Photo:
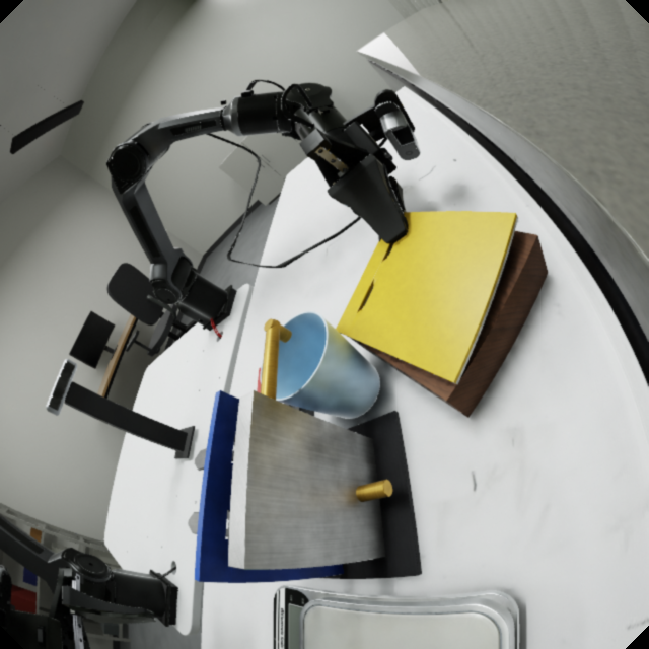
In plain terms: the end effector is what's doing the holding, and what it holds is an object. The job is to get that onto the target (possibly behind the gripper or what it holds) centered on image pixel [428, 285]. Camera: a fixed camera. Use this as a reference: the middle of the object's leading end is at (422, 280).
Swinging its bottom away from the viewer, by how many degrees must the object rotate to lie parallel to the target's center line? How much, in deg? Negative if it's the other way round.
-3.3
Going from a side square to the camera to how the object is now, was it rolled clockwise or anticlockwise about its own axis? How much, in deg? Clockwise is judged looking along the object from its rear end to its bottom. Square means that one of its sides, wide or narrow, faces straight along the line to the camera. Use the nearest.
anticlockwise, 25.9°
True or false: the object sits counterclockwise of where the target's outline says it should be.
True.
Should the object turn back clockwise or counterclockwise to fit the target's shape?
clockwise
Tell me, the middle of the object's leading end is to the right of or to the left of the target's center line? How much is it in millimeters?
left, 0.9 mm
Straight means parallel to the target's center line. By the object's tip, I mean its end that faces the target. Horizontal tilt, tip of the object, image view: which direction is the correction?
Left
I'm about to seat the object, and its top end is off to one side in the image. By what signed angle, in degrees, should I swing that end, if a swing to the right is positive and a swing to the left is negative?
5.0°
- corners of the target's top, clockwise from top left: (412, 216), (538, 234), (446, 401), (335, 327)
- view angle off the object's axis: 43.8°
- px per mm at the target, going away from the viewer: 0.9
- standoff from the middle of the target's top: 8.9 mm
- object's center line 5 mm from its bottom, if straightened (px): (419, 276)
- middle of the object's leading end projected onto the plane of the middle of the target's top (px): (427, 287)
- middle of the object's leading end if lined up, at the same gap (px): (422, 279)
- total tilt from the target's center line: 6.0°
